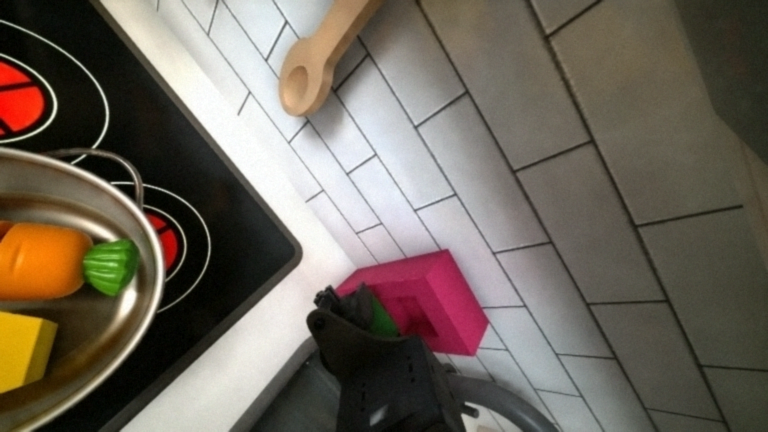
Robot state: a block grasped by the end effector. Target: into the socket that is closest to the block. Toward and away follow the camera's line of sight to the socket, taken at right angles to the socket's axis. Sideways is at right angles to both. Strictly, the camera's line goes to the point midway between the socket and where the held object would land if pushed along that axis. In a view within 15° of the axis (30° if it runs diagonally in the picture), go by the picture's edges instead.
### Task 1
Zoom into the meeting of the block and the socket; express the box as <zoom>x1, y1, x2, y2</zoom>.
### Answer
<zoom>310, 220, 500, 410</zoom>
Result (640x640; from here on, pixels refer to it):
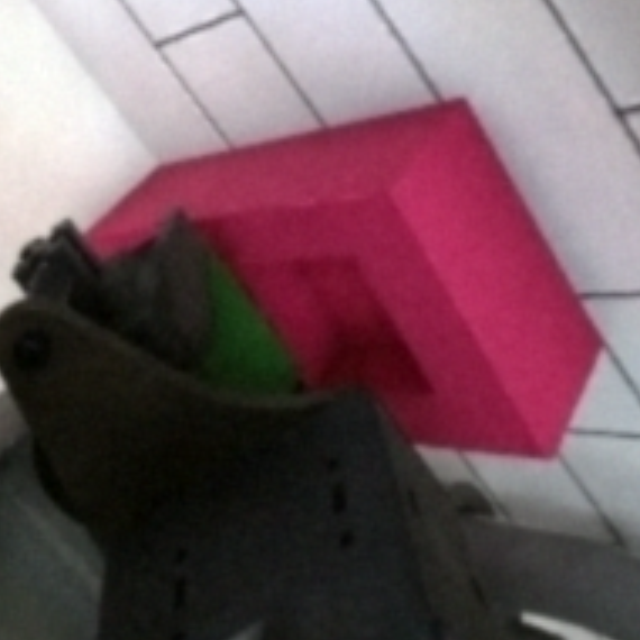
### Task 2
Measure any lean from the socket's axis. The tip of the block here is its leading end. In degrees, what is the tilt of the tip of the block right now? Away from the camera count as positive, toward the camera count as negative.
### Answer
+11°
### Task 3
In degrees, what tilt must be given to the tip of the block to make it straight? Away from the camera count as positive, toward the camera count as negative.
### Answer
-11°
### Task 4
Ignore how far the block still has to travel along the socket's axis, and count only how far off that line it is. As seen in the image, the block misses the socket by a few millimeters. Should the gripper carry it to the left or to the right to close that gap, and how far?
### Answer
To the right, 24.4 mm
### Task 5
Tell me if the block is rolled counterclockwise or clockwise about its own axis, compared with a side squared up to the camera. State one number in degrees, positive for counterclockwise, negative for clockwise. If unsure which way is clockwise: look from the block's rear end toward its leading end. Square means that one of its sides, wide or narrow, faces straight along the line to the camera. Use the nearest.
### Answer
-32
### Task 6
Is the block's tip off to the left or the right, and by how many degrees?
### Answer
The left, 12°
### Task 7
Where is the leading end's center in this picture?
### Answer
(189, 324)
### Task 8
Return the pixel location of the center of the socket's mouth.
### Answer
(330, 326)
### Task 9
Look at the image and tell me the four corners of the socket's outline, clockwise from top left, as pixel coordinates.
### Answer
(235, 265), (353, 255), (437, 394), (311, 387)
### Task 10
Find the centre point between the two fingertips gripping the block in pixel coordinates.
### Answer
(210, 331)
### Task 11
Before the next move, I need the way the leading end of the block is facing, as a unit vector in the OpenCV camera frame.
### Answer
[0.34, -0.44, 0.83]
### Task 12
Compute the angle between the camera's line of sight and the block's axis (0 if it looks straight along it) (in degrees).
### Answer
52 degrees
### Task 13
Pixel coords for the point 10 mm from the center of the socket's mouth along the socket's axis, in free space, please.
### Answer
(307, 357)
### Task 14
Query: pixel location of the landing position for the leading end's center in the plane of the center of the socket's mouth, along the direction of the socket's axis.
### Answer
(248, 257)
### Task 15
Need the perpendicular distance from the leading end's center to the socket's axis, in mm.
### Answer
24.5 mm
